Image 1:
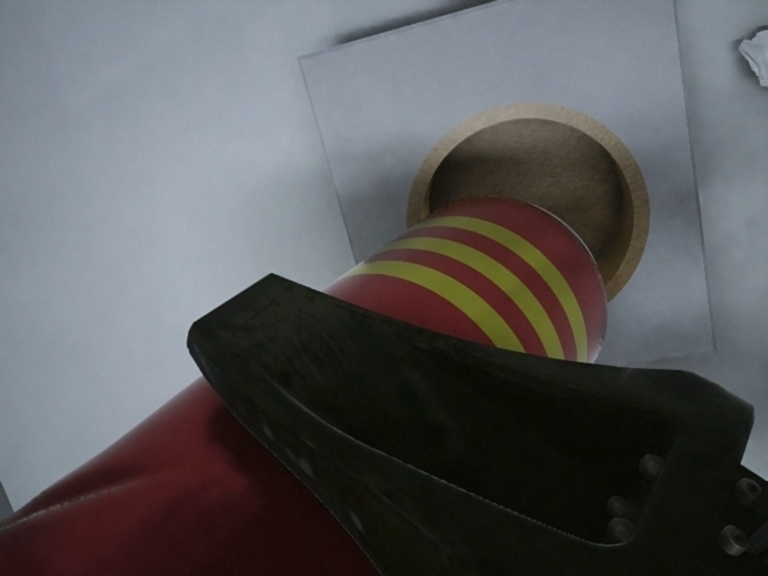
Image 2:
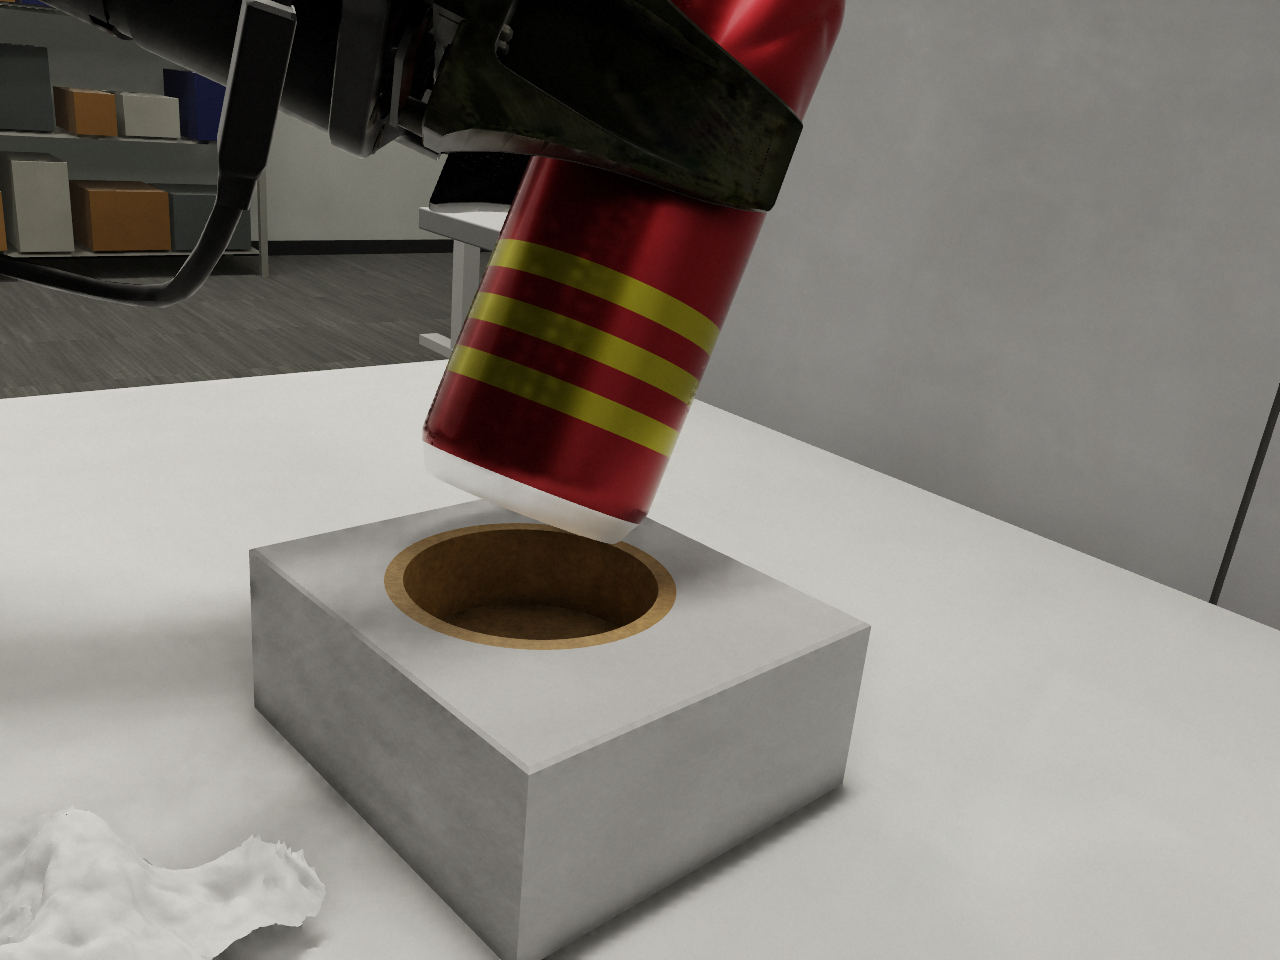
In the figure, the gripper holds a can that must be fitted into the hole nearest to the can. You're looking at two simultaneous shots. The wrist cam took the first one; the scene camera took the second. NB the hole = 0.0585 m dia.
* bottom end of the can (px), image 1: (514, 283)
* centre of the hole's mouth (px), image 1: (524, 224)
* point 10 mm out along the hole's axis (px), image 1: (525, 234)
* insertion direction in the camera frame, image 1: [0.17, -0.35, 0.92]
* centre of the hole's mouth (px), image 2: (532, 578)
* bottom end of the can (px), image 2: (521, 507)
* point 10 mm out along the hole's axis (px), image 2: (534, 538)
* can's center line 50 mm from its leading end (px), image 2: (599, 313)
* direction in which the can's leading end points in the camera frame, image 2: [-0.37, 0.93, -0.01]
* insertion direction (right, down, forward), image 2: [-0.09, 0.94, 0.34]
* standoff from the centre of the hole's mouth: 0.0123 m
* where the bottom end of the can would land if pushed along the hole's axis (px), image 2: (518, 555)
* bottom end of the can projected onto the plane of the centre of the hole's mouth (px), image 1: (514, 268)

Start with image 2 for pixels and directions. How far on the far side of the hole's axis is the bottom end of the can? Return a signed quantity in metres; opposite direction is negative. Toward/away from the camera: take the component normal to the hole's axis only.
0.0129

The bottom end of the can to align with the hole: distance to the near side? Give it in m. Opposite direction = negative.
0.0129

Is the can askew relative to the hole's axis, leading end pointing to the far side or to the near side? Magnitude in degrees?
near side, 18°

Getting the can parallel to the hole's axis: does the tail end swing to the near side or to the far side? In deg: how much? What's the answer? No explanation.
near side, 18°

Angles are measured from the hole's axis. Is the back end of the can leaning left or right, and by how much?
Right, 18°

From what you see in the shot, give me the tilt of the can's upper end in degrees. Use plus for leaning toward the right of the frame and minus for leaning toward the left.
18°
